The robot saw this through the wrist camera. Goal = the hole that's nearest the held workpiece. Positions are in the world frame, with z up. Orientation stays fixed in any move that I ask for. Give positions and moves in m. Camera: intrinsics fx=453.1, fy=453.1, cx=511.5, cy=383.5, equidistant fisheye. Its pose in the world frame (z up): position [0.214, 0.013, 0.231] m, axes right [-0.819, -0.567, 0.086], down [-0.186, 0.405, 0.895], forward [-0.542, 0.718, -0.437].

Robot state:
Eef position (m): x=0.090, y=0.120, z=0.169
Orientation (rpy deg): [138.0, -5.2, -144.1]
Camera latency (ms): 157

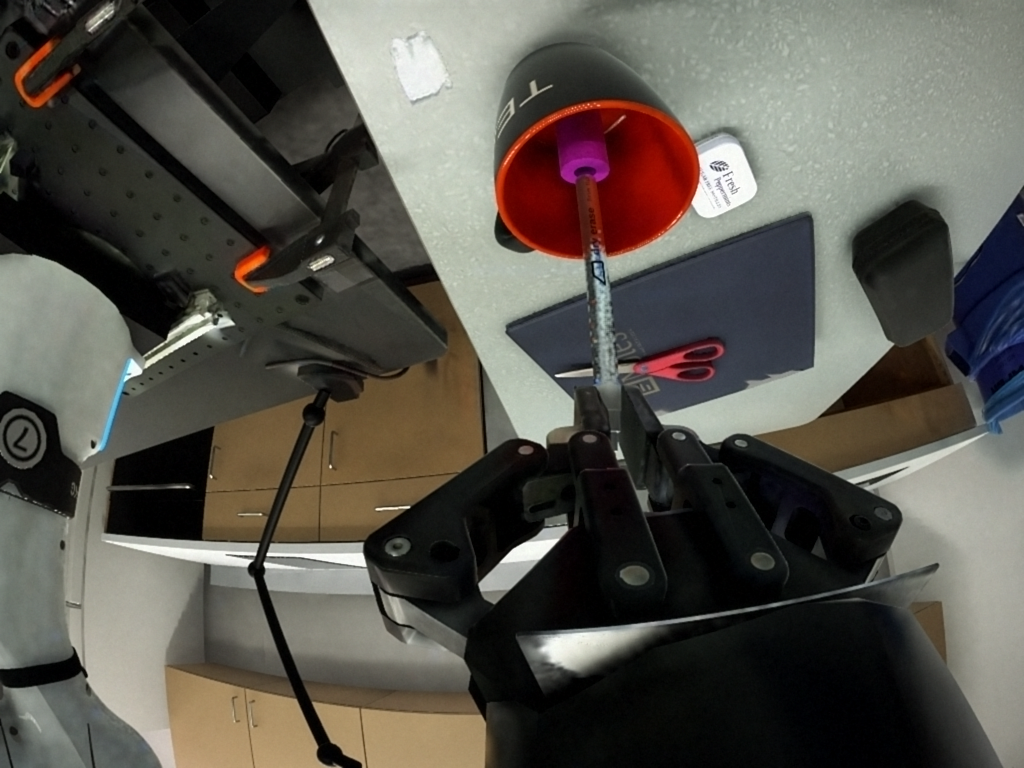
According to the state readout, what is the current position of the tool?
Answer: x=0.090, y=0.120, z=0.169
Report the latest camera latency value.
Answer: 157 ms
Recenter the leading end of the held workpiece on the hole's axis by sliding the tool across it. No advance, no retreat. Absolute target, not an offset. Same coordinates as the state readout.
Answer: x=0.088, y=0.121, z=0.168
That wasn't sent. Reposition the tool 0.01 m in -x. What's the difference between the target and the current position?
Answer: x=-0.010, y=0.000, z=0.000
